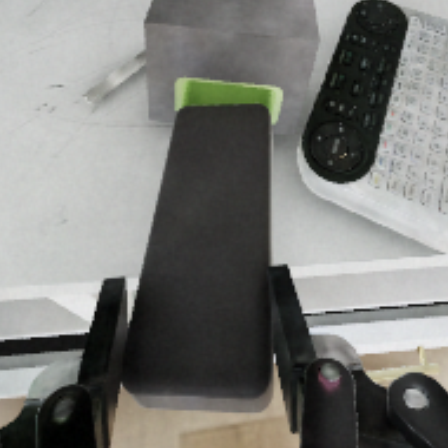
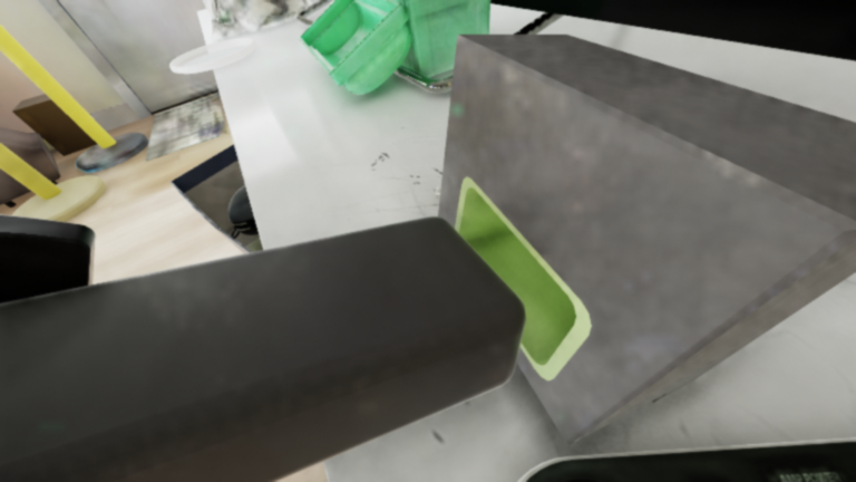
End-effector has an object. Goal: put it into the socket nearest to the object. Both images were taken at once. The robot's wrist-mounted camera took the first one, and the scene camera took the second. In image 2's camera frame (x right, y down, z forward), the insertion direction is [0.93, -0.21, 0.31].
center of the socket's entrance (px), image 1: (227, 102)
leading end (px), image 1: (225, 117)
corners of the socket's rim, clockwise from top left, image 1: (182, 79), (277, 89), (270, 123), (181, 113)
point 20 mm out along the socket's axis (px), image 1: (224, 134)
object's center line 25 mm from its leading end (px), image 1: (221, 160)
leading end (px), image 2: (478, 284)
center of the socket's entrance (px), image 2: (501, 268)
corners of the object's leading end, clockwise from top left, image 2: (446, 214), (534, 305), (518, 373), (445, 272)
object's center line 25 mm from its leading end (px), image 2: (387, 311)
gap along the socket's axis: 6 mm
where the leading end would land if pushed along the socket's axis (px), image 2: (496, 278)
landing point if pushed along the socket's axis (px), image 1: (226, 108)

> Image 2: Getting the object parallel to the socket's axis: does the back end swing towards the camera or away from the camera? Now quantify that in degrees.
0 degrees

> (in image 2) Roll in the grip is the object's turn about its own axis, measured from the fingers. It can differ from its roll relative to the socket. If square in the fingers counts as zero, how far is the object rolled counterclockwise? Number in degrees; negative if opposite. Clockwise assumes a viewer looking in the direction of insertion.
+9

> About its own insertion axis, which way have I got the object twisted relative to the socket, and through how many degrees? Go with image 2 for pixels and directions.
Counterclockwise, through 11 degrees.

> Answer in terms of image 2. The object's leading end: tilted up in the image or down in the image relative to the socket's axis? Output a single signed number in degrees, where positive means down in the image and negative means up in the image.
0

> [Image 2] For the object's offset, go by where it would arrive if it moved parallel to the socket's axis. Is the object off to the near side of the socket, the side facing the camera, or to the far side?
far

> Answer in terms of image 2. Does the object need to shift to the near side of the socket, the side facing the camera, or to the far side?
near
